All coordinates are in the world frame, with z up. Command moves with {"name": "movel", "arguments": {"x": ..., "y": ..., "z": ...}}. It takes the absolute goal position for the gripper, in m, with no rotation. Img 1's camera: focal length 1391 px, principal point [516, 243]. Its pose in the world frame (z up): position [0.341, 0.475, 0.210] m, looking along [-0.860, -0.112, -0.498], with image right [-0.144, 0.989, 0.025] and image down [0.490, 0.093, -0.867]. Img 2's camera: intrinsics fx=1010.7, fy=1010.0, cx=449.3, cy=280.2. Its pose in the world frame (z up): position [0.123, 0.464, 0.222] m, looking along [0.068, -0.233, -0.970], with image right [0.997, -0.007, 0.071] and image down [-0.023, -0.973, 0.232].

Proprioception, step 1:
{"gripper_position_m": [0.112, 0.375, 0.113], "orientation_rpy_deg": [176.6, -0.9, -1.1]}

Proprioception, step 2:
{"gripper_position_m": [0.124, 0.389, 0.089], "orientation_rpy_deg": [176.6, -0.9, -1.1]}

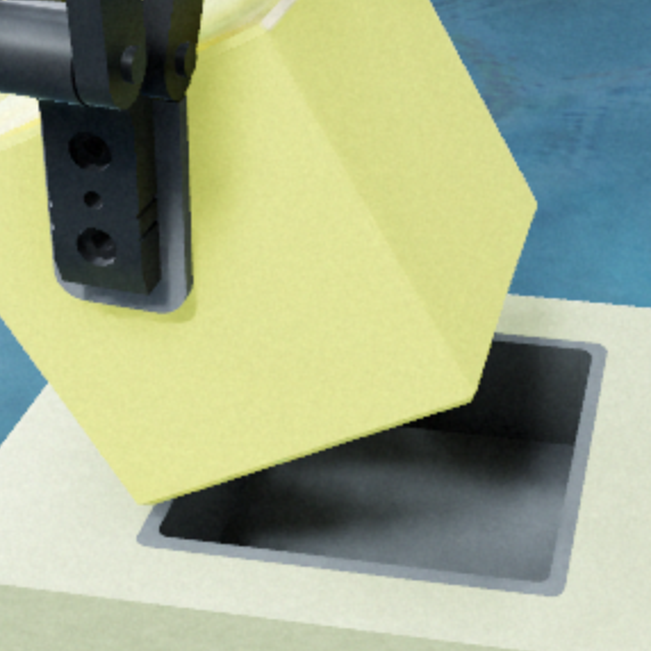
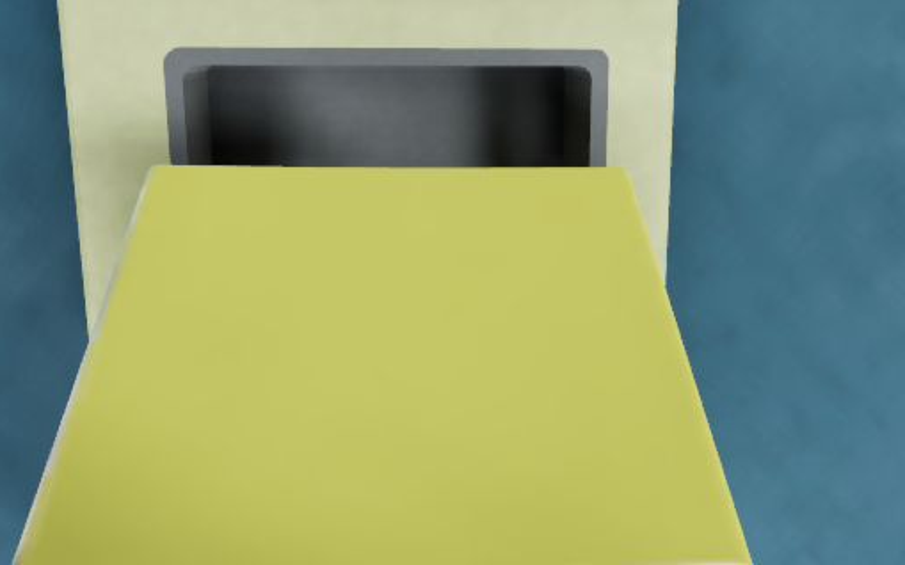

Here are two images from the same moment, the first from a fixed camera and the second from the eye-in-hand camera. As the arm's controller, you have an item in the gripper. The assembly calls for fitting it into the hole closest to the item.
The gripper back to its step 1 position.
{"name": "movel", "arguments": {"x": 0.112, "y": 0.375, "z": 0.113}}

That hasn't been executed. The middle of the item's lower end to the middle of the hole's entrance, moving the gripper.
{"name": "movel", "arguments": {"x": 0.125, "y": 0.397, "z": 0.070}}
